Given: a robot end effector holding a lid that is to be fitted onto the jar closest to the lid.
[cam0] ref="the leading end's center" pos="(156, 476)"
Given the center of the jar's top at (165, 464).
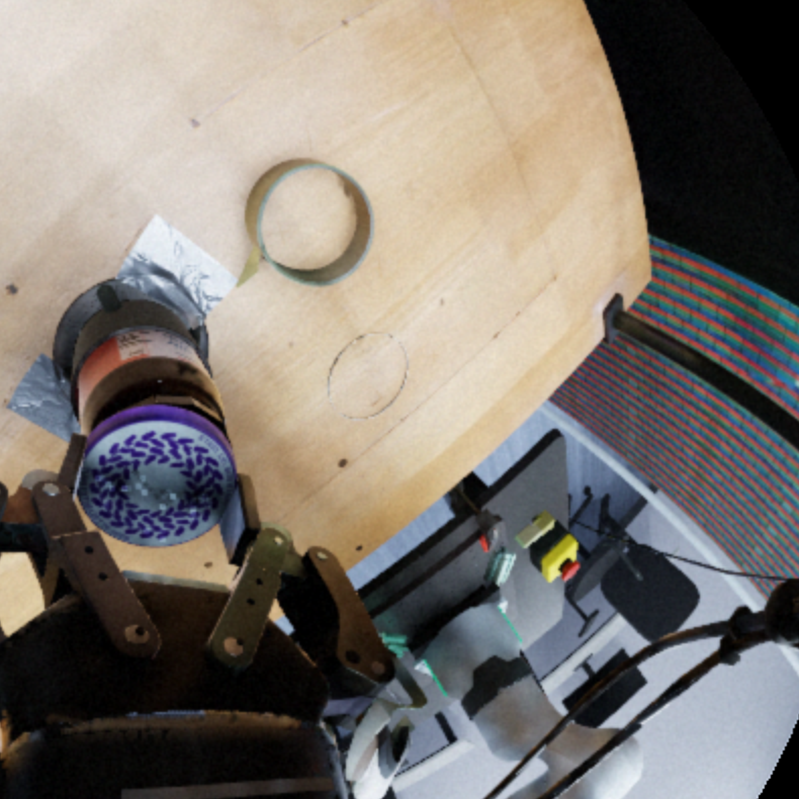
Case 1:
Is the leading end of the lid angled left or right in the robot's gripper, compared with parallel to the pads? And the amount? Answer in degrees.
0°

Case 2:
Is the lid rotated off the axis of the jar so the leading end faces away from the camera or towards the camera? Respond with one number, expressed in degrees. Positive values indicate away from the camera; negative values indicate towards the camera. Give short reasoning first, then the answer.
Leading end at (156, 476)
10 mm back along its center line: (156, 491)
If it were straight, that would be at (160, 491)
The difference has a component of 0.9 px towards the camera
At about 1.95 px/mm, that's 0.9 / 1.95 = 0.5 mm
Its tail end leans asin(0.5 / 10) = 3° that way, so its leading end points away from the camera
Answer: 3

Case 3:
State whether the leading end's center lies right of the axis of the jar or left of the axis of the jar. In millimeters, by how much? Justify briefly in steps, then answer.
Leading end at (156, 476), jar at (165, 464)
Gap along the axis ≈ 8.0 mm
Pushed straight on, it lands at (153, 465)
Its miss has a component of 12.8 px left
Scale that way ≈ 2.33 px/mm
Offset = 12.8 / 2.33 = 5.5 mm
Answer: 5.5 mm left

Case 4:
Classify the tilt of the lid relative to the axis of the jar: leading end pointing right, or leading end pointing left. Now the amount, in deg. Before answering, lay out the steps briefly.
Leading end at (156, 476)
10 mm back along its center line: (156, 491)
If it were straight, that would be at (160, 491)
The difference has a component of 3.4 px left
At about 2.52 px/mm, that's 3.4 / 2.52 = 1.3 mm
Its tail end leans asin(1.3 / 10) = 7° that way, so its leading end points right
Answer: 7° right

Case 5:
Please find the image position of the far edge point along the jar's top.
(180, 513)

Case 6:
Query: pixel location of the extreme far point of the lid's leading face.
(173, 533)

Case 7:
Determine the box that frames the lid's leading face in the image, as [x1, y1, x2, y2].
[75, 404, 236, 535]

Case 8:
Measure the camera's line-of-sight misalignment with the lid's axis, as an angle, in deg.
36
